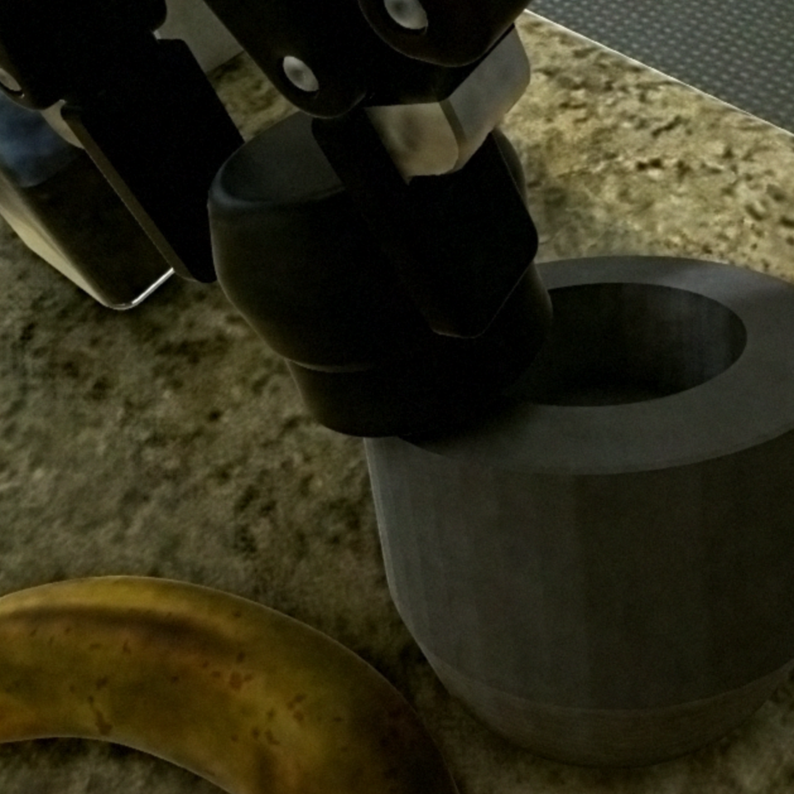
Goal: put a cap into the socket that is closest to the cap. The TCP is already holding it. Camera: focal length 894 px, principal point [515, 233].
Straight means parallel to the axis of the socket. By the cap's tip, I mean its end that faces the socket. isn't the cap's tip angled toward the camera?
no

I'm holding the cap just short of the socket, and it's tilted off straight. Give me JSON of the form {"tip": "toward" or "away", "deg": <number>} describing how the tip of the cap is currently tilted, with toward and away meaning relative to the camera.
{"tip": "away", "deg": 12.7}

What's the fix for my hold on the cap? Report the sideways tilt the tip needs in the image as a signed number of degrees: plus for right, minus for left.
-11.4°

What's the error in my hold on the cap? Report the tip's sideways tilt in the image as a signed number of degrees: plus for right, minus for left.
11.4°

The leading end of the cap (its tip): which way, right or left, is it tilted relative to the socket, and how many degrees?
Right, 11.4°

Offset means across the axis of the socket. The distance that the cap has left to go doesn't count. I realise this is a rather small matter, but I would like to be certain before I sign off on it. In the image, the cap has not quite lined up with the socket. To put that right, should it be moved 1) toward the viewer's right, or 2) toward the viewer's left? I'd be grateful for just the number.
1

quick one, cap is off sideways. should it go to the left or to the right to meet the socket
to the right

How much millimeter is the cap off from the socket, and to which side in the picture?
32 mm to the left

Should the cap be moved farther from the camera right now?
Yes

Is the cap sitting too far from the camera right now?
No
